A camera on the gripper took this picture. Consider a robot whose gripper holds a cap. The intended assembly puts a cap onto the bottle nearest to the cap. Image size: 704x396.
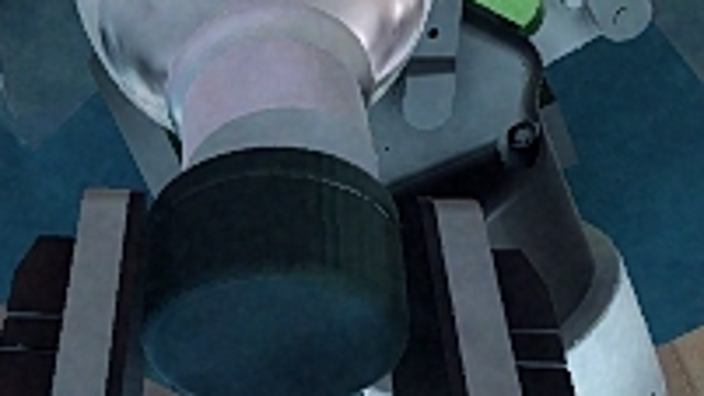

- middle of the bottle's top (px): (280, 186)
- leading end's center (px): (271, 233)
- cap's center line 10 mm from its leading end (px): (272, 298)
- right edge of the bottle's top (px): (379, 173)
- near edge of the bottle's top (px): (272, 108)
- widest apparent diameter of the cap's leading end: 255 px
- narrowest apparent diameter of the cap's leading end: 162 px
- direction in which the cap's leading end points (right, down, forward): [0.03, -0.81, 0.58]
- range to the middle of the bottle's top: 12.2 cm
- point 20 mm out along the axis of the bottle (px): (293, 299)
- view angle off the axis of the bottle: 44°
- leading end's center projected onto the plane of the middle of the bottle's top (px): (264, 167)

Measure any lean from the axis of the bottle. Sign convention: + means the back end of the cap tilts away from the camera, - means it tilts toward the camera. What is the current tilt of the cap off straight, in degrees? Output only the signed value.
+3

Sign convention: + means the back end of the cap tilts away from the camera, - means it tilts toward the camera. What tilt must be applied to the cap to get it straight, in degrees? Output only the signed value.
-3

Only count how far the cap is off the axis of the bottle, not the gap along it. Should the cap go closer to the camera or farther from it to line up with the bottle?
Farther

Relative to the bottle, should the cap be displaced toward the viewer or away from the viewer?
Away from the viewer

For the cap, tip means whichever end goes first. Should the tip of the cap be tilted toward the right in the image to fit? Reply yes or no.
no

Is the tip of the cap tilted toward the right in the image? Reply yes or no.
yes
